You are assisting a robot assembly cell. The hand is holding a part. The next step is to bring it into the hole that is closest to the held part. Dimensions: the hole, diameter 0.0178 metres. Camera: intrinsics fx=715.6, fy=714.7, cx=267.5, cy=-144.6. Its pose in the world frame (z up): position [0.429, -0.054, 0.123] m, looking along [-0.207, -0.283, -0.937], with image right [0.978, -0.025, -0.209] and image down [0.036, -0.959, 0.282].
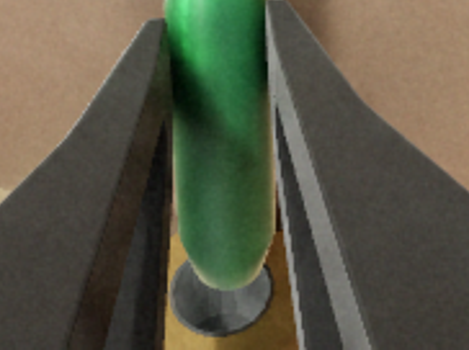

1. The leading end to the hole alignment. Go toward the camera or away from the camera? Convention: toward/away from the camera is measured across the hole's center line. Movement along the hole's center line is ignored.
Away
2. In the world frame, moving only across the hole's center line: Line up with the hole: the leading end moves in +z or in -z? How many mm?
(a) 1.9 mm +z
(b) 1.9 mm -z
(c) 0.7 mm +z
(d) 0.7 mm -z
b
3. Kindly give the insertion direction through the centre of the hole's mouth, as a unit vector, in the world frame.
[0.00, -1.00, 0.00]
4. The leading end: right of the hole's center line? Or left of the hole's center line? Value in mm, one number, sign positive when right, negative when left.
1.5
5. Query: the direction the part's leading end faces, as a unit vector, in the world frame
[0.00, -1.00, 0.00]
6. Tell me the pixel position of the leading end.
(229, 264)
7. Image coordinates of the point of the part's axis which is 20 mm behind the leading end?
(224, 171)
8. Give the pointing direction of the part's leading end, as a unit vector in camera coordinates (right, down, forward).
[0.02, 0.96, 0.28]
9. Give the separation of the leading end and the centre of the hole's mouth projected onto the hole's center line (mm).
7.9
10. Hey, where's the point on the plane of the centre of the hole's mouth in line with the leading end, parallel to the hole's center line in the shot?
(230, 298)
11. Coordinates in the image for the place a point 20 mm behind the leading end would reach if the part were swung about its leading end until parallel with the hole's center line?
(224, 171)
